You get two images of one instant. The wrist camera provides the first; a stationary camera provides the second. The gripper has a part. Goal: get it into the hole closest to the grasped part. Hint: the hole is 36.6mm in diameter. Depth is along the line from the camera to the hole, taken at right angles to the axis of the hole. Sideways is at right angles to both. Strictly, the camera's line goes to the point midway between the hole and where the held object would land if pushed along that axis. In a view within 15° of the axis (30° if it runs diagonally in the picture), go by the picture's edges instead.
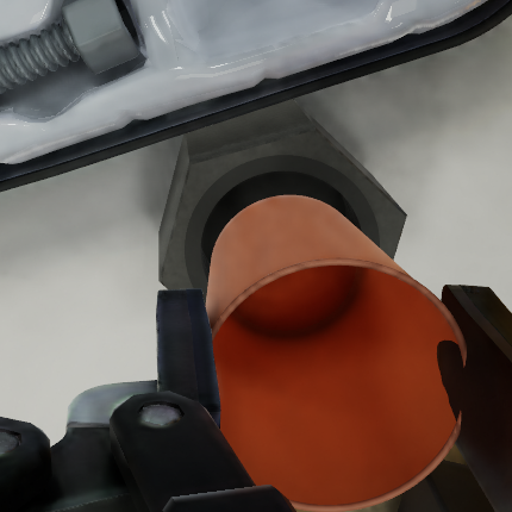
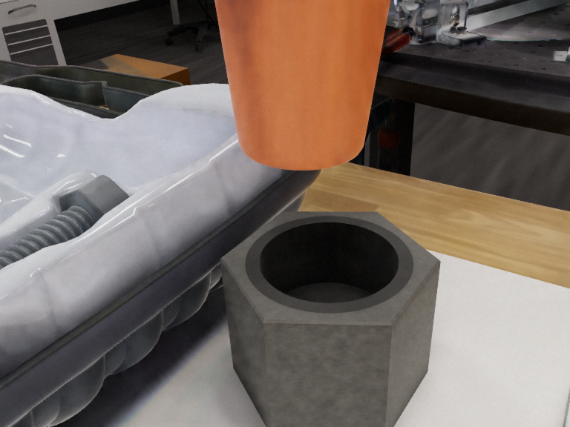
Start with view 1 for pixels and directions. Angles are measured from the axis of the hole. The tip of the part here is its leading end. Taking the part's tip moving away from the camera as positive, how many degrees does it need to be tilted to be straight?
2.4°
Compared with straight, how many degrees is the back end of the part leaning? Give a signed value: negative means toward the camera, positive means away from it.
+2.4°
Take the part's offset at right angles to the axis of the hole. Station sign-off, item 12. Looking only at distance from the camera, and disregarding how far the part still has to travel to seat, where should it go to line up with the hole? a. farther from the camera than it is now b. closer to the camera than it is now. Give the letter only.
a
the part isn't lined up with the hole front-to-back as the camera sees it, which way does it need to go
back, away from the camera
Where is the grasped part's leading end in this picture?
(286, 266)
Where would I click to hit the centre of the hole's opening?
(281, 249)
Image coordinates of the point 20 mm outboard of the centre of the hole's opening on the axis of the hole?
(292, 278)
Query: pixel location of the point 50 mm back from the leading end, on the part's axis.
(333, 383)
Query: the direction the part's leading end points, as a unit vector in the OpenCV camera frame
[0.04, -0.22, 0.97]
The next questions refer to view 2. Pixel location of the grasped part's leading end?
(301, 144)
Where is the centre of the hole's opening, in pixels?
(328, 258)
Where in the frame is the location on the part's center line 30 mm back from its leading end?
(302, 14)
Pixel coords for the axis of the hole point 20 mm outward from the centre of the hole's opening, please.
(328, 191)
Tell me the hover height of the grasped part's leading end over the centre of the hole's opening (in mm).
31.2 mm
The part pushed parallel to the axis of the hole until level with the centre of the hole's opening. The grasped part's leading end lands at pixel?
(304, 252)
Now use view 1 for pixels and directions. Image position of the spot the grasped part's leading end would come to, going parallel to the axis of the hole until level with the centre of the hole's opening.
(269, 222)
